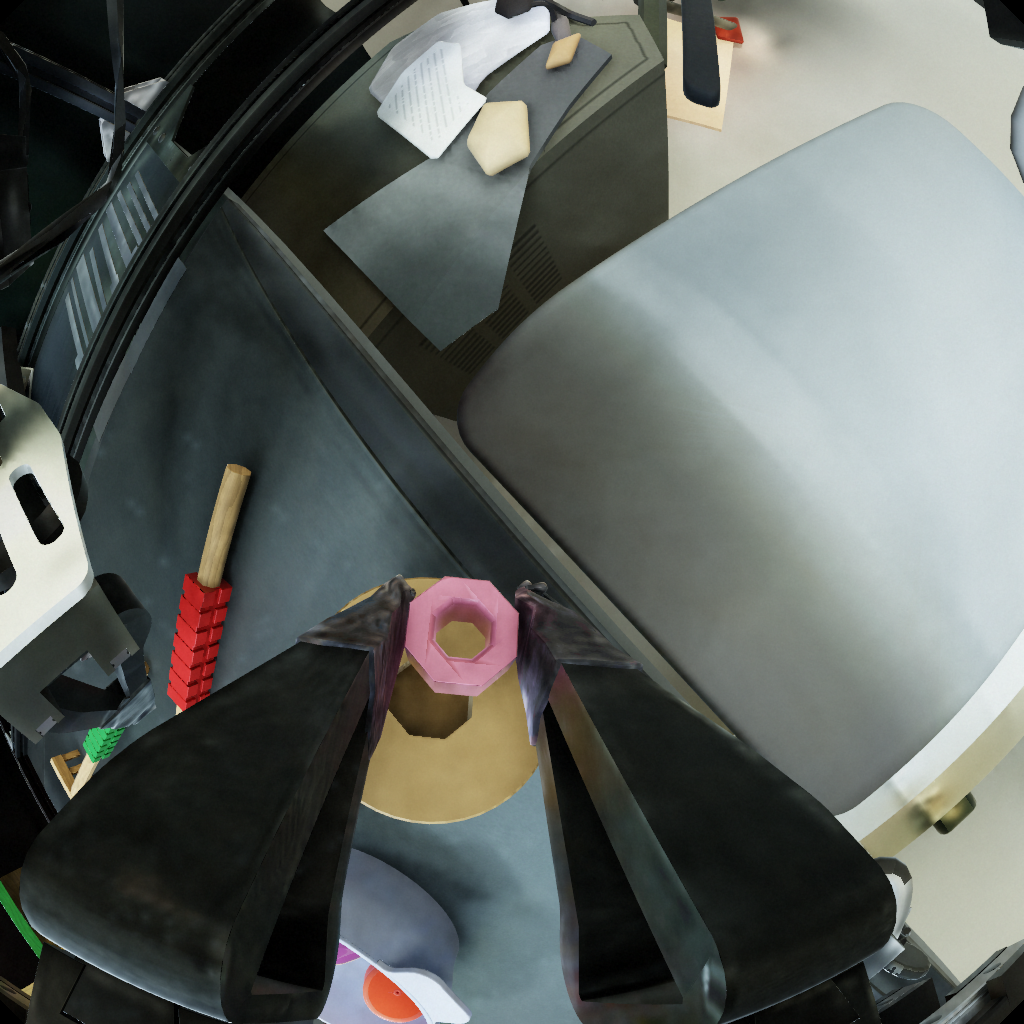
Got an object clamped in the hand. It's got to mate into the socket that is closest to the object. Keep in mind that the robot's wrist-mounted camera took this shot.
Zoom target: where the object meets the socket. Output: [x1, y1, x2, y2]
[330, 610, 550, 830]
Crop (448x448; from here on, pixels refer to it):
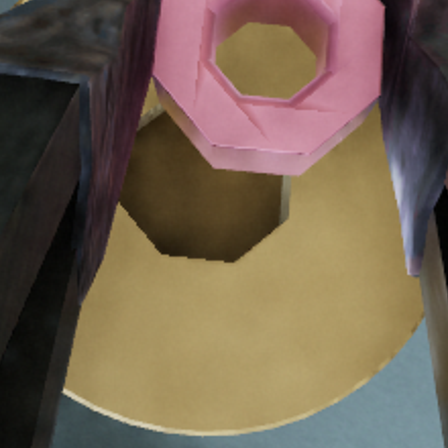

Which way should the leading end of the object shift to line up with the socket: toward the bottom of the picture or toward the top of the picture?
down

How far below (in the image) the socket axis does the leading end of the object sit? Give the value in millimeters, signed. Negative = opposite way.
-6.7

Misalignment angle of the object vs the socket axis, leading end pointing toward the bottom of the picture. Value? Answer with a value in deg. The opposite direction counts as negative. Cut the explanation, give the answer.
-1

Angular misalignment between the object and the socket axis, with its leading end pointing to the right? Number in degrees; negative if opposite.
5

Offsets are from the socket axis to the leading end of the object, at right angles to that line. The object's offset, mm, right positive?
3.7 mm

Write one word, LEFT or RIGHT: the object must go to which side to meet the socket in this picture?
LEFT
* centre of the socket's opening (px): [205, 174]
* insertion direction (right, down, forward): [-0.23, 0.50, 0.84]
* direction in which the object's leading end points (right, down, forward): [-0.14, 0.49, 0.86]

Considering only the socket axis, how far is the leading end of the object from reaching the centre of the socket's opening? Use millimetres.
Can't tell exactly from nearly end-on: roughly 20 to 34 mm. A look from the side would settle it.
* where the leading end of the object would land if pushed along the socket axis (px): [238, 123]
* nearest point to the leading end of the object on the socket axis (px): [224, 137]
